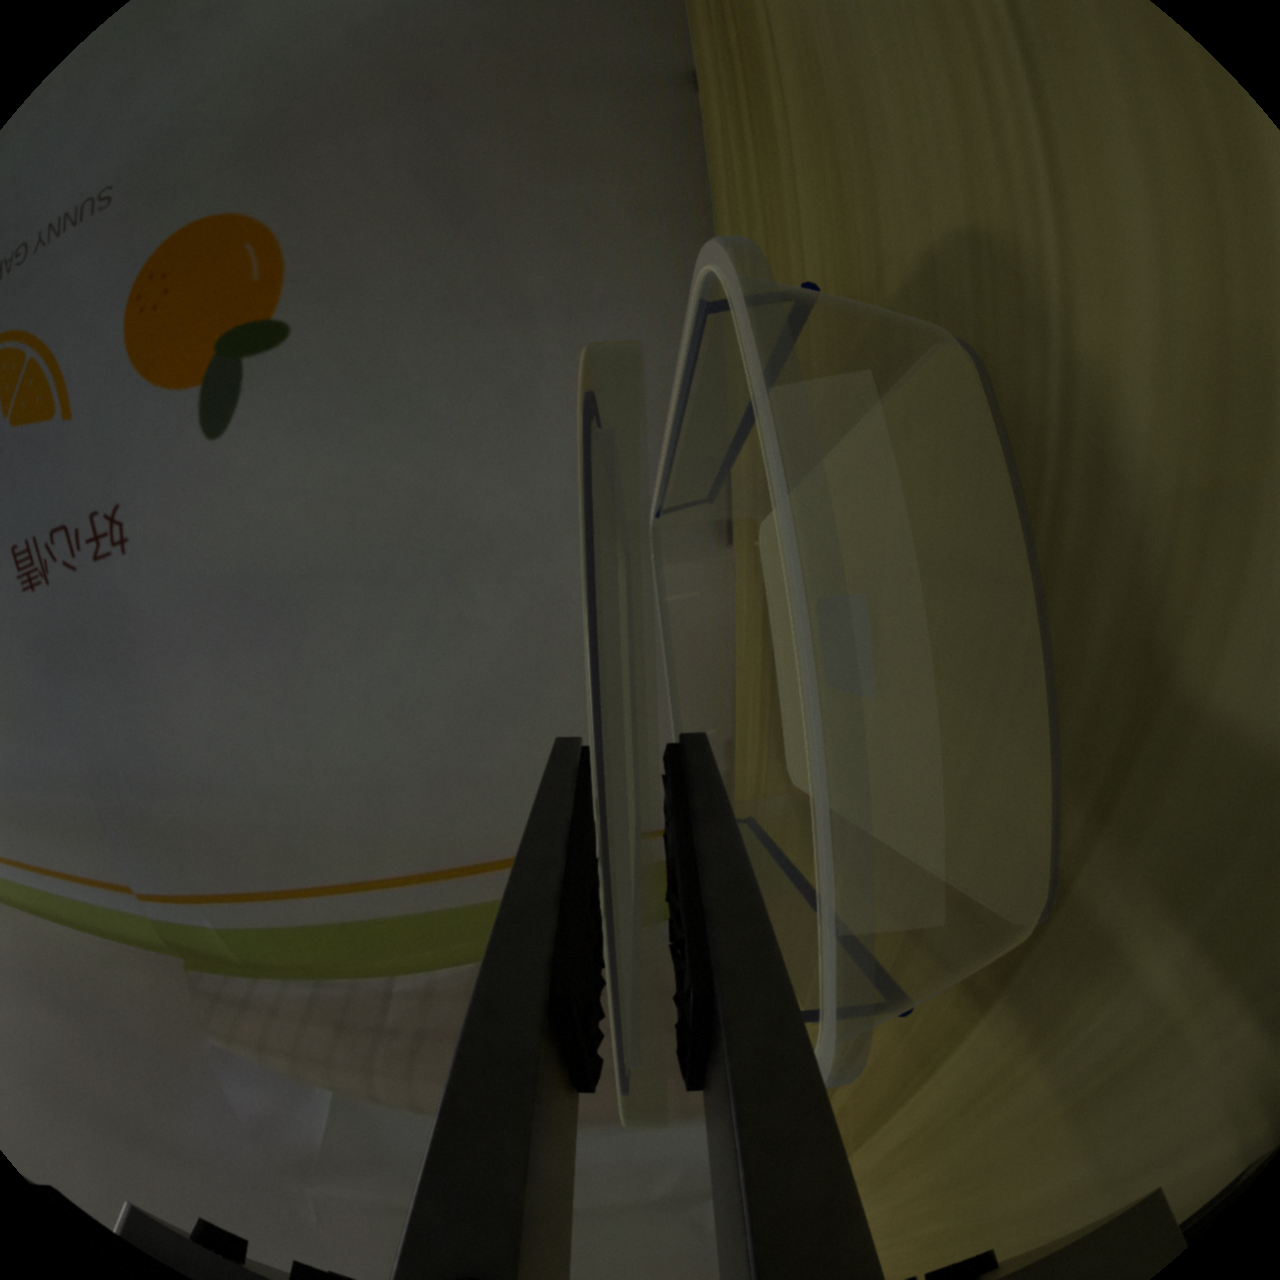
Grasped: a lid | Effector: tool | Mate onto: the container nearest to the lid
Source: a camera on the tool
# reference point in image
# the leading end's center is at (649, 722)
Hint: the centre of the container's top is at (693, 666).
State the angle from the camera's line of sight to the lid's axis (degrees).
89°
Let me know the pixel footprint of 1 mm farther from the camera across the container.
0.4
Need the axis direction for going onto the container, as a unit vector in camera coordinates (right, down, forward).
[0.99, -0.11, 0.04]
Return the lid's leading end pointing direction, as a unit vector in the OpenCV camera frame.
[1.00, -0.04, 0.00]
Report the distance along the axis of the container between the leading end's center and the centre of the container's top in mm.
15.2 mm
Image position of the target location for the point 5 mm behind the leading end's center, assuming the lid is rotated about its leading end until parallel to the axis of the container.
(632, 724)
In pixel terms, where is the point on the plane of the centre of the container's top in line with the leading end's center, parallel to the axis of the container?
(700, 716)
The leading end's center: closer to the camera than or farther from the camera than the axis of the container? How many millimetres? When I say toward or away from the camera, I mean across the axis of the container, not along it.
Unclear from this view: probably between 8.0 mm closer and 2.0 mm farther. A closer look or another angle would help.
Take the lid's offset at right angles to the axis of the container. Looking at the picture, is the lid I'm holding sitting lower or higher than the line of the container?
lower
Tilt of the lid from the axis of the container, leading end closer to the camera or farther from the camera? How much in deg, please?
closer, 2°
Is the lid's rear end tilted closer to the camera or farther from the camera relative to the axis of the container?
farther
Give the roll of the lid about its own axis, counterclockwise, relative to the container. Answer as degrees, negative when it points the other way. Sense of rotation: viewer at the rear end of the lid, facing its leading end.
-5
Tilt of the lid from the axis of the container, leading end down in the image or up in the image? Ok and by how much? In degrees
down, 5°
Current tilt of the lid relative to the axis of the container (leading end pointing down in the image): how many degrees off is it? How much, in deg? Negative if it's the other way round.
+5
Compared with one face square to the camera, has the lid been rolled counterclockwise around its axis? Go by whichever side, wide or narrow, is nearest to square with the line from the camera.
no
